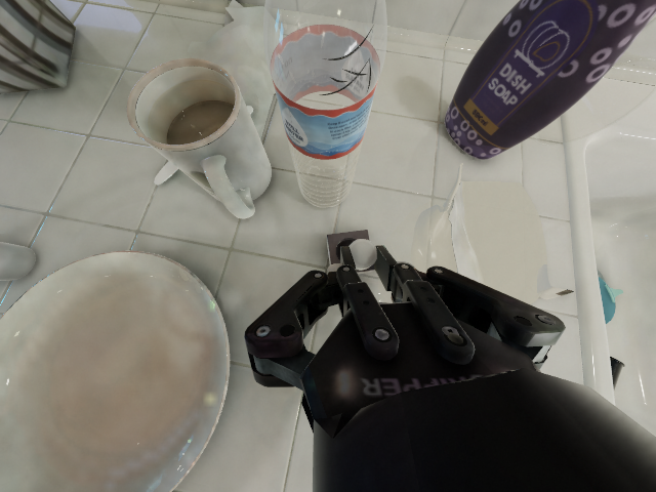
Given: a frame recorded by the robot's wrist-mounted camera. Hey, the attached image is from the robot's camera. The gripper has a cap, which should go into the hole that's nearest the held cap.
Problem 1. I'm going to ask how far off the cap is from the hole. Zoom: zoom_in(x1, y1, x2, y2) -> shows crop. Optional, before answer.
zoom_in(310, 220, 420, 330)
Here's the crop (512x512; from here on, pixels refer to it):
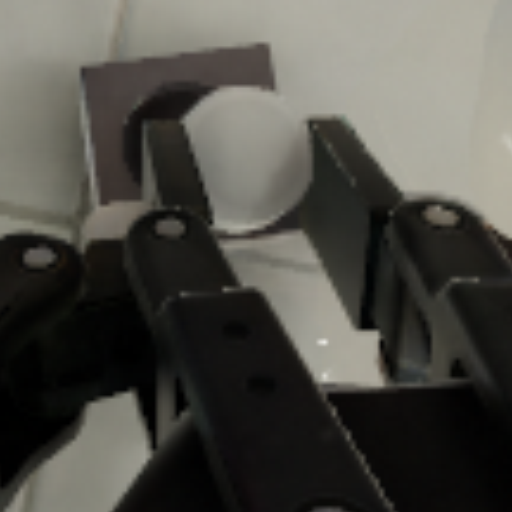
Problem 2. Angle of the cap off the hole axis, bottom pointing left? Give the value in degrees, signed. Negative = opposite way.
+1
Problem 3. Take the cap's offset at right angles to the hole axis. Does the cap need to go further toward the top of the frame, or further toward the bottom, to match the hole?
Further toward the top
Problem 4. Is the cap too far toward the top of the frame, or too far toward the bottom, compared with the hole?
Too far toward the bottom
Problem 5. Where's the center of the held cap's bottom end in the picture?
(233, 164)
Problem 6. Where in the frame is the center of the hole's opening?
(184, 142)
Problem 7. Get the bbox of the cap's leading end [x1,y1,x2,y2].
[166, 98, 299, 232]
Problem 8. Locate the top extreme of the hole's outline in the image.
(183, 81)
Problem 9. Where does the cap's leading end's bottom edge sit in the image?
(235, 232)
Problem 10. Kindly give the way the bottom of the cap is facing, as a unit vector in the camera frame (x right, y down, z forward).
[-0.03, 0.20, 0.98]
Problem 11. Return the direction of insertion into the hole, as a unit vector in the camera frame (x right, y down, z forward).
[-0.01, 0.22, 0.98]
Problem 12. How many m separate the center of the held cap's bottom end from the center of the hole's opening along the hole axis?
Can't tell exactly when looking along the axis: roughly 0.0070 to 0.0280 m. A look from the side would help.
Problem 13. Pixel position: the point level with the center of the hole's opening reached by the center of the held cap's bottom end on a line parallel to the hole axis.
(217, 180)
